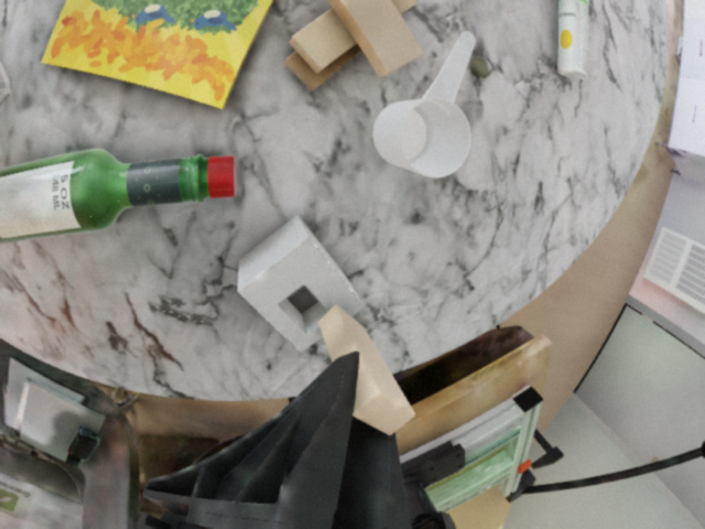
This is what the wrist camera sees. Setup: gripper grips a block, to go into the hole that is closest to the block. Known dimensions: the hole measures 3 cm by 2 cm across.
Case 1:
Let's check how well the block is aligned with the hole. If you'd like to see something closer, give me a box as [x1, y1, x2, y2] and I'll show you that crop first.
[250, 260, 460, 470]
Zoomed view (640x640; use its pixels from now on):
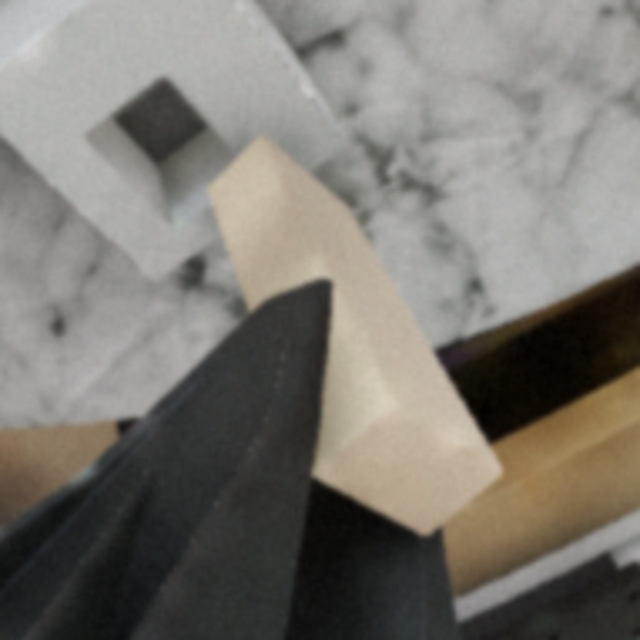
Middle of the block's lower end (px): (278, 197)
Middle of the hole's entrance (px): (170, 156)
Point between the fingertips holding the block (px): (353, 345)
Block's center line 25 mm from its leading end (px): (312, 269)
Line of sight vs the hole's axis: 33°
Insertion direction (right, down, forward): [-0.28, -0.40, 0.87]
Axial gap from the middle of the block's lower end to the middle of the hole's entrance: 13.2 mm
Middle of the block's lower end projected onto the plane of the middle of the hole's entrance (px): (261, 161)
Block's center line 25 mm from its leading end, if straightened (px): (315, 277)
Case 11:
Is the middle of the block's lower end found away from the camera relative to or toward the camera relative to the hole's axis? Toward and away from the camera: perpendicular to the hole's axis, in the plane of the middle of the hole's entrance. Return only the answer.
Away
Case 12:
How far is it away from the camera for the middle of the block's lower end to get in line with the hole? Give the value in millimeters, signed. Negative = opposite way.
-8.9
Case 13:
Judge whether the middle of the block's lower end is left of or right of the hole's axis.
Right
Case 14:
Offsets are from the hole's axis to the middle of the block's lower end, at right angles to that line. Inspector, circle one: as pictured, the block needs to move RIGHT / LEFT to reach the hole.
Left
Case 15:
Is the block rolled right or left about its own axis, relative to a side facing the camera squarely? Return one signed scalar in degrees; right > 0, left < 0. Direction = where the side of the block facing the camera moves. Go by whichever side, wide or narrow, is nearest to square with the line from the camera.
-22
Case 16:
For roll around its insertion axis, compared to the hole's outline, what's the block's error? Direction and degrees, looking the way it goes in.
Counterclockwise 9°
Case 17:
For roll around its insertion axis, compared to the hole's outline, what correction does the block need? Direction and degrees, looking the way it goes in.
Clockwise 9°
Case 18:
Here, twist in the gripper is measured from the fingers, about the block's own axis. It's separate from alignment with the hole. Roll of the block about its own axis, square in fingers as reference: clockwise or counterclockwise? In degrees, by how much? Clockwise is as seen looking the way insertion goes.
7° counterclockwise
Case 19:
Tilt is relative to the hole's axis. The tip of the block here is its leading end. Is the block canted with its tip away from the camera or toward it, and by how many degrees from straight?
Tip away from the camera, 4°
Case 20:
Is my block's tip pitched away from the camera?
Yes.
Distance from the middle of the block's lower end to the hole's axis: 18.8 mm
